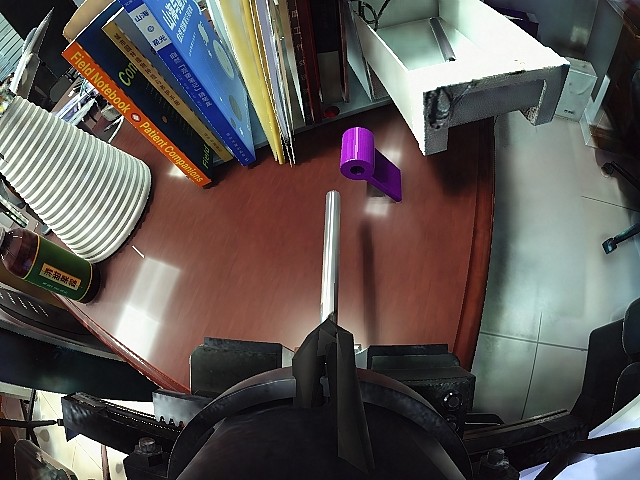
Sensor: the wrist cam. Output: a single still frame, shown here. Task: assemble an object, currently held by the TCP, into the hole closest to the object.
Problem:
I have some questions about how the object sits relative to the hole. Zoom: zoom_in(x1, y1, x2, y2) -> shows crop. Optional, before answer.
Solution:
zoom_in(270, 110, 390, 230)
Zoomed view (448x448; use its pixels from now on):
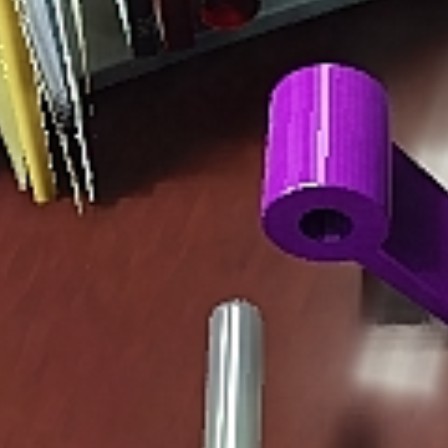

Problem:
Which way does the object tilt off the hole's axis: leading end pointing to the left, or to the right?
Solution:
left

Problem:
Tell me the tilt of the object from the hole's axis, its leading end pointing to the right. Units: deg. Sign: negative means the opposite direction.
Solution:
-3

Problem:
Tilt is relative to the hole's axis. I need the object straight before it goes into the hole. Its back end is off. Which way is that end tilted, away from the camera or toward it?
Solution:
Toward the camera.

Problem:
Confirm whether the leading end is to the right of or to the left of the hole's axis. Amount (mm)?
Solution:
16 mm left

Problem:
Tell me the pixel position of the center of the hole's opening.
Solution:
(325, 225)

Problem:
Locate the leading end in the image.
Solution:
(236, 310)

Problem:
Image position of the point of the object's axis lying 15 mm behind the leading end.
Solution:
(234, 372)

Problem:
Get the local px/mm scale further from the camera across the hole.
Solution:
3.0

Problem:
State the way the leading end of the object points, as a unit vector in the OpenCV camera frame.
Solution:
[0.05, -0.85, 0.53]

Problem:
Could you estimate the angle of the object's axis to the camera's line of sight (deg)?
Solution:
49

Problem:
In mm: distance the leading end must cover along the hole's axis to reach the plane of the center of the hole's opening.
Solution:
23 mm

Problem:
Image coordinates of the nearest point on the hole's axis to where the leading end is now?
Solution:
(321, 318)

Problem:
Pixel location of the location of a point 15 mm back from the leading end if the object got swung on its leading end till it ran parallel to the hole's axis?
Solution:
(230, 378)

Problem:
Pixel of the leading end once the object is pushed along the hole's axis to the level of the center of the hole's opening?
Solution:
(245, 218)
